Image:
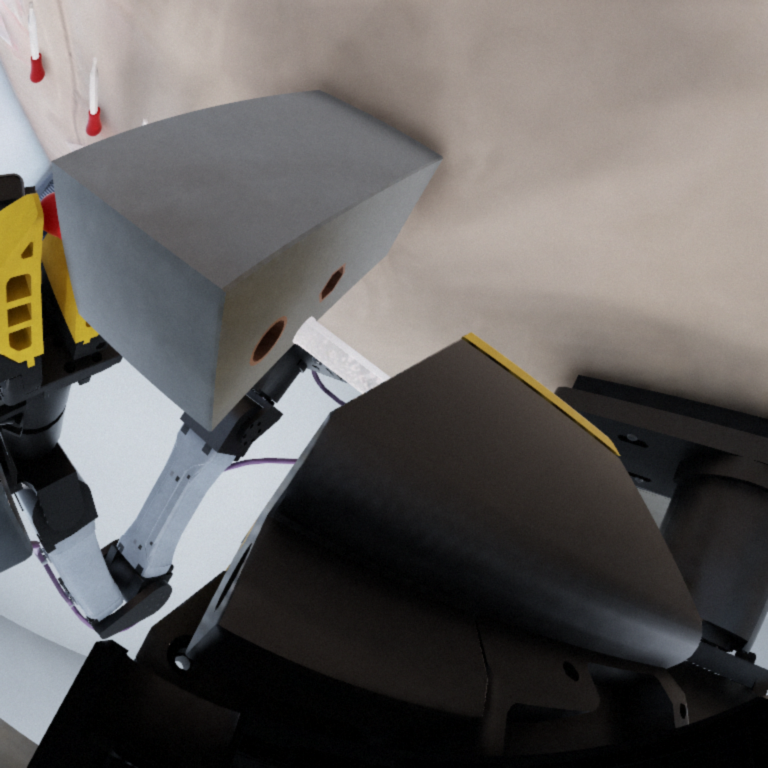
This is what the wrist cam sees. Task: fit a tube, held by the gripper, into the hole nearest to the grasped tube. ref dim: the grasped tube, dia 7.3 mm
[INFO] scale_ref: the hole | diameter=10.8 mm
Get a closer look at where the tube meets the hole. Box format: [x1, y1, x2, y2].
[220, 270, 420, 470]
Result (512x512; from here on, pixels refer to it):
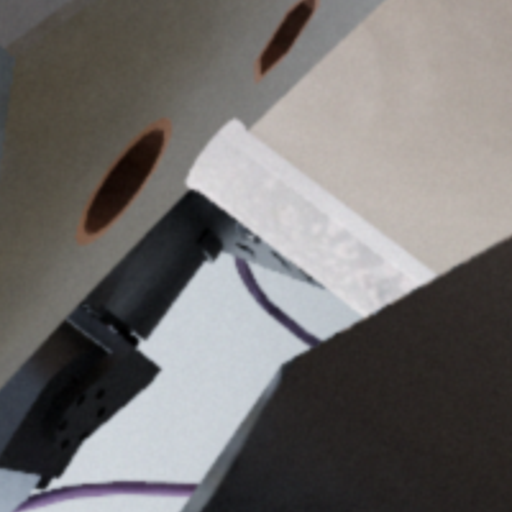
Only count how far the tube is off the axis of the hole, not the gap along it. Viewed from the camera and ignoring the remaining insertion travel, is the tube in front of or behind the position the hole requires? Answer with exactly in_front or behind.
behind
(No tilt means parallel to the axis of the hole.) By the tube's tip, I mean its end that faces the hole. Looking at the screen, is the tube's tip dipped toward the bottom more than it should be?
No
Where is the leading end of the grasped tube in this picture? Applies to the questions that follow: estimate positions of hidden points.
[211, 152]
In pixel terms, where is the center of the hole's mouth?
[124, 182]
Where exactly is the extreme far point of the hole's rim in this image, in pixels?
[139, 189]
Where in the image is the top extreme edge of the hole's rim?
[162, 129]
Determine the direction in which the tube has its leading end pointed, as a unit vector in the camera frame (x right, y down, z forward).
[-0.79, -0.61, -0.07]
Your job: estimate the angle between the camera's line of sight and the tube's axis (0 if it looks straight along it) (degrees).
79°
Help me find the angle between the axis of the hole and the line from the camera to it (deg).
75°
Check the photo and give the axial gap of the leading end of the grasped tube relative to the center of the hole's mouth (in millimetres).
4 mm
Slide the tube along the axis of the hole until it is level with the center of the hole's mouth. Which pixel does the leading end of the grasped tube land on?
[178, 127]
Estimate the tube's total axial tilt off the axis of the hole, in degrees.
2°
